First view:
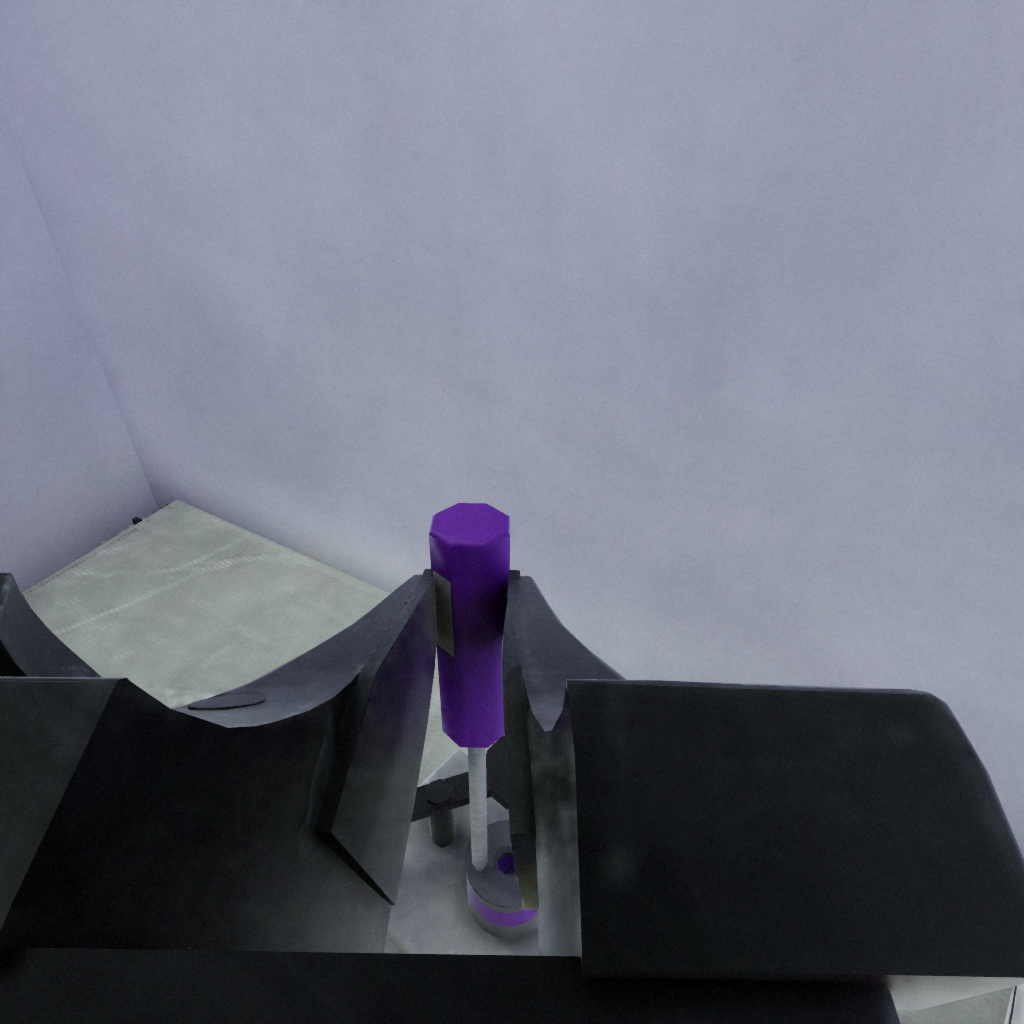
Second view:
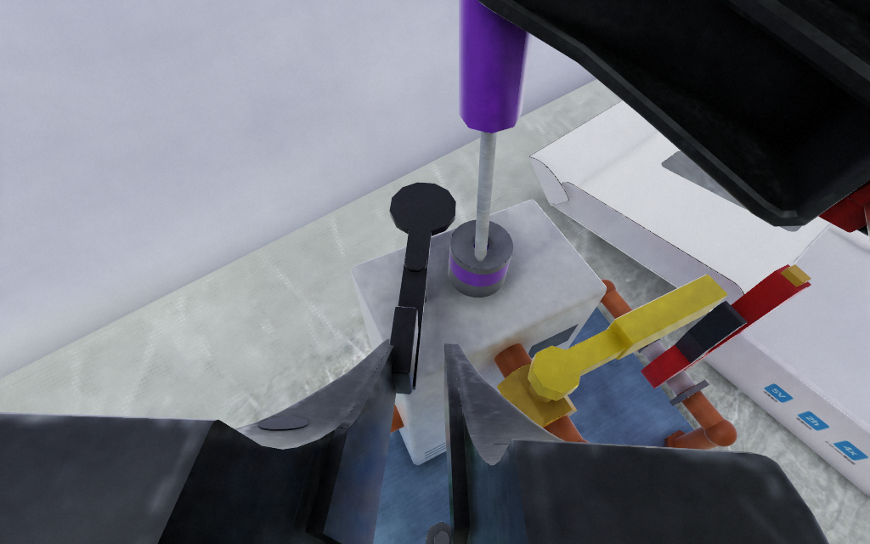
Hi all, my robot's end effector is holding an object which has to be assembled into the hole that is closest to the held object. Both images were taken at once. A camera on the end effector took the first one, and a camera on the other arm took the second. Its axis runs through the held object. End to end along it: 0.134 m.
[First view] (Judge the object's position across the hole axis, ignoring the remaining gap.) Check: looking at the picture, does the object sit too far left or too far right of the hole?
Too far left

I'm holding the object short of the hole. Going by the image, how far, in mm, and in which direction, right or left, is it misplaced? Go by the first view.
9.3 mm, left

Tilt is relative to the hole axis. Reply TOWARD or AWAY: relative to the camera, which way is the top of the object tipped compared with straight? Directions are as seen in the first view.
AWAY

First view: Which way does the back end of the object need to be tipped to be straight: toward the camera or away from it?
The back end needs to be tipped toward the camera.

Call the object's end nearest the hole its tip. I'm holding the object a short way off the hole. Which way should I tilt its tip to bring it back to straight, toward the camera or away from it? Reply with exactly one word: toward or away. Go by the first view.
away

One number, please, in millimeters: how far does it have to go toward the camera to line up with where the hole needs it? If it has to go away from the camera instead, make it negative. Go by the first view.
-2.0 mm

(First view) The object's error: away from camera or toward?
Toward the camera.

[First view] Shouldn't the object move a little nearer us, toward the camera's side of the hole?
No
